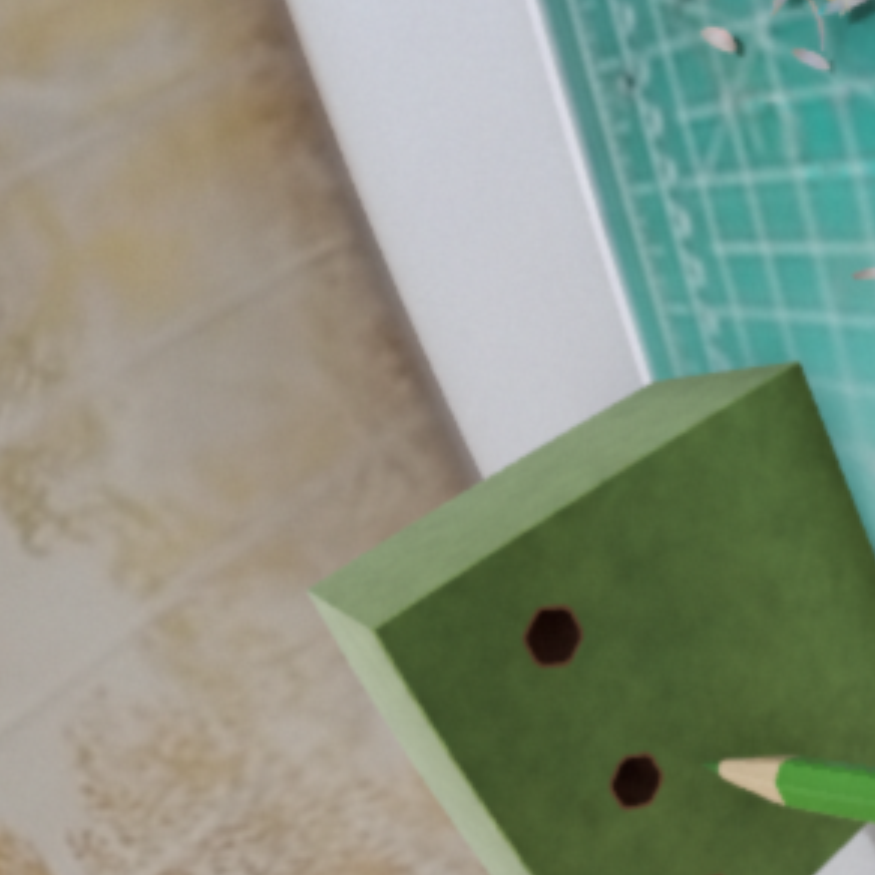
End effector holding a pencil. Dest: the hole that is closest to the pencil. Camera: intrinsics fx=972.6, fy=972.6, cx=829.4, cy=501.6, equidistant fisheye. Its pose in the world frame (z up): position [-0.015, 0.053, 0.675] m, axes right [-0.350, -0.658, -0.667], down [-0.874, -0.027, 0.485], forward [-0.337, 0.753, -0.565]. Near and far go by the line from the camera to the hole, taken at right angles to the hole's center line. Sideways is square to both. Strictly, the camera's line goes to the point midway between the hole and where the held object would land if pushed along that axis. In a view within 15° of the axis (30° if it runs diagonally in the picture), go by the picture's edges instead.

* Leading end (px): [703, 764]
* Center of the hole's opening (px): [636, 781]
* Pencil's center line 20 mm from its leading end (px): [793, 780]
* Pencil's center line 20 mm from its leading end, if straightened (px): [779, 796]
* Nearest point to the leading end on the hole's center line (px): [662, 794]
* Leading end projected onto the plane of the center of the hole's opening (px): [676, 752]

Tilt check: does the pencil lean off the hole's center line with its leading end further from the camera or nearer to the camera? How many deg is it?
Nearer, 4 degrees

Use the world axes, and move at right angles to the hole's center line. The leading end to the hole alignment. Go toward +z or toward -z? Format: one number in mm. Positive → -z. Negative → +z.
-9

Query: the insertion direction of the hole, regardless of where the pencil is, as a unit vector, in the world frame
[0.00, 1.00, 0.00]

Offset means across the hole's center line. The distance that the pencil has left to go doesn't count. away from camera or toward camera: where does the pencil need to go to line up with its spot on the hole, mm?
toward camera, 5 mm

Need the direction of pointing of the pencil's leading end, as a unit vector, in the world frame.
[-0.01, 0.99, 0.16]

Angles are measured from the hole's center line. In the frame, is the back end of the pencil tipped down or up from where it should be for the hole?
up

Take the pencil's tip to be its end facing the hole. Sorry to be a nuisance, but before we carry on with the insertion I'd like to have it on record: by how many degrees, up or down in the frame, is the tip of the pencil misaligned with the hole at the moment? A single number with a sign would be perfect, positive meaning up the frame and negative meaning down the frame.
-9°
